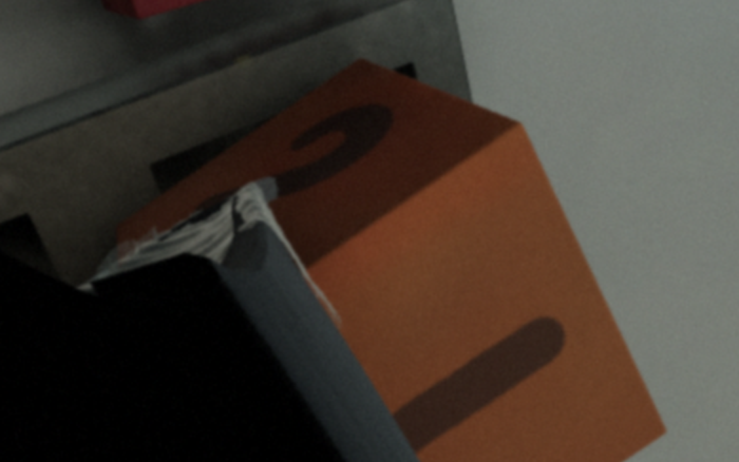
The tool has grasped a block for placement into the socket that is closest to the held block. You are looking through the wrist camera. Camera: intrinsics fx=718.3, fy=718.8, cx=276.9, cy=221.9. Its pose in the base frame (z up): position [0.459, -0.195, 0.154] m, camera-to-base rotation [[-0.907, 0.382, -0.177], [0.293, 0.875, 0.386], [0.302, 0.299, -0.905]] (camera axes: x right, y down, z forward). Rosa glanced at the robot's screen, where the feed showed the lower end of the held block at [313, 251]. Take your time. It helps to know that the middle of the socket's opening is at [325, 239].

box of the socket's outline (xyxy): [148, 60, 467, 404]
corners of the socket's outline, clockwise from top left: [148, 164], [413, 60], [467, 300], [244, 404]
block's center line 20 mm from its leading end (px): [348, 302]
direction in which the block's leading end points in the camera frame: [-0.22, -0.35, 0.91]
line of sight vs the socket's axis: 29°
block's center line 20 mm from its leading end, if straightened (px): [359, 295]
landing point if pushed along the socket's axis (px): [302, 240]
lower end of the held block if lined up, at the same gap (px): [338, 250]

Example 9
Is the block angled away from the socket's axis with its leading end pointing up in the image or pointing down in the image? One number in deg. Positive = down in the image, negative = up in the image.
-3

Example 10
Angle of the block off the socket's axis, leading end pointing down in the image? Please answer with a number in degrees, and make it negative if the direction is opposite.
-3

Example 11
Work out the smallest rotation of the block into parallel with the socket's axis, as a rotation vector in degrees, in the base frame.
[1, -6, 0]

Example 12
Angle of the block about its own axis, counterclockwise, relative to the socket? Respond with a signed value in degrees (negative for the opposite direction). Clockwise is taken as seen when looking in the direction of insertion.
15

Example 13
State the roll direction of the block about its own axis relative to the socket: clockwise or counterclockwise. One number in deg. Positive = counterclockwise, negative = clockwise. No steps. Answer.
15

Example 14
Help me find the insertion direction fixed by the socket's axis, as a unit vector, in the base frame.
[0.00, 0.00, -1.00]

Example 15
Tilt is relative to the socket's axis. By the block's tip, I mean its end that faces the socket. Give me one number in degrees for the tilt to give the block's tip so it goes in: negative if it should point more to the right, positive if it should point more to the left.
+5°

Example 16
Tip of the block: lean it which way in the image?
Left

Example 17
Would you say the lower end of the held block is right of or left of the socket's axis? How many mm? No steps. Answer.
4.7 mm left

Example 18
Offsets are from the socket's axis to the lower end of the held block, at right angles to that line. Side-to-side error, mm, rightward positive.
-4.7 mm

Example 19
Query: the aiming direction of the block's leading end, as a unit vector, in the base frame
[-0.10, -0.02, -1.00]
